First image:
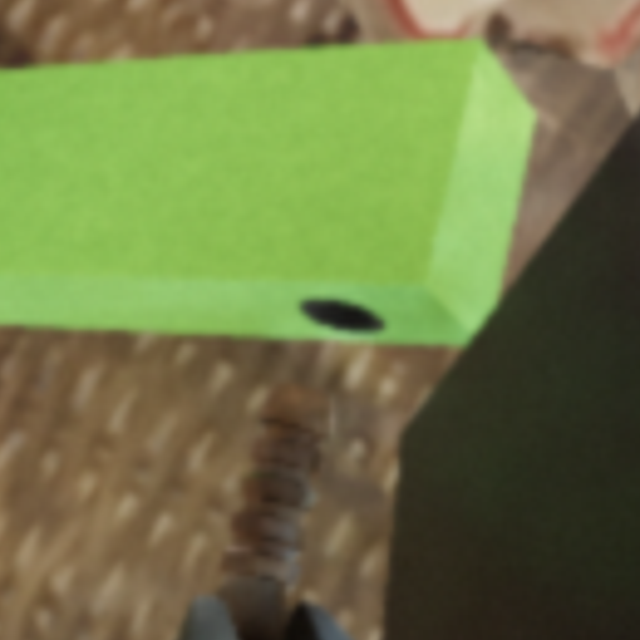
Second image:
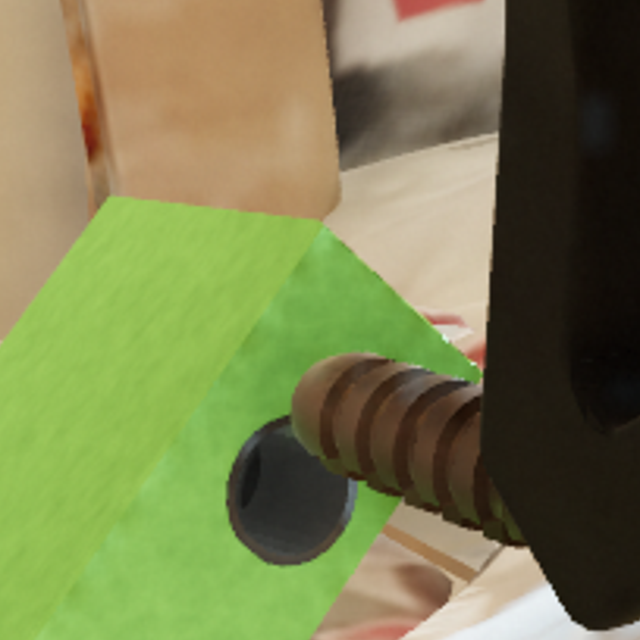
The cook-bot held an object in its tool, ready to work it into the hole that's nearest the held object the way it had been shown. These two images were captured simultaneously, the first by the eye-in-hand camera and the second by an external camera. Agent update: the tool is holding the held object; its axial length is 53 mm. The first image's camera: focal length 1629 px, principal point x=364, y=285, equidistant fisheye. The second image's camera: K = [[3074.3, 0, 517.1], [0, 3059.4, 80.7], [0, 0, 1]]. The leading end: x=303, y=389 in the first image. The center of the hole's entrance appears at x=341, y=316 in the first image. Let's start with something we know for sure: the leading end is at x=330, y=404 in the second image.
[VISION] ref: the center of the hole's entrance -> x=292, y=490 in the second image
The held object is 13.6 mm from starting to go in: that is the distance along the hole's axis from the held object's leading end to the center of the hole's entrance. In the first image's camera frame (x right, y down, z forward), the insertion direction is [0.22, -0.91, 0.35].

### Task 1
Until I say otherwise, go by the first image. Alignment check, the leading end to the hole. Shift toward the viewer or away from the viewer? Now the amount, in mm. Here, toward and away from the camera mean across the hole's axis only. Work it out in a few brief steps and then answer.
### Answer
The first image: leading end at x=303, y=389, hole at x=341, y=316
The second image: leading end at x=330, y=404, hole at x=292, y=490
Let g be the gap along the axis, d the offset away from the first image's camera, and s the offset to the right in the first image
s ≈ -2.4 mm
In the first image it looks 9.7 mm out along the axis: 0.94 g + 0.33 d = 9.7
In the second image it looks -6.5 mm across the axis (down is positive): 0.82 d - 0.57 s = -6.5
Solving: g = 13.7 mm, d = -9.6 mm
Answer: away, 9.6 mm

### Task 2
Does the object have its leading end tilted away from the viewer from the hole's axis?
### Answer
no
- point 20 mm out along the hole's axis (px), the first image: x=305, y=461
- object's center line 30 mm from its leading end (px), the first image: x=245, y=629
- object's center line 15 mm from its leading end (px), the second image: x=454, y=448
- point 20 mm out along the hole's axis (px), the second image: x=440, y=528
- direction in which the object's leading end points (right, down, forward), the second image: [-0.60, -0.11, 0.79]
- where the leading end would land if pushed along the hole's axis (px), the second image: x=233, y=384
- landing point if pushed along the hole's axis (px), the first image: x=329, y=287
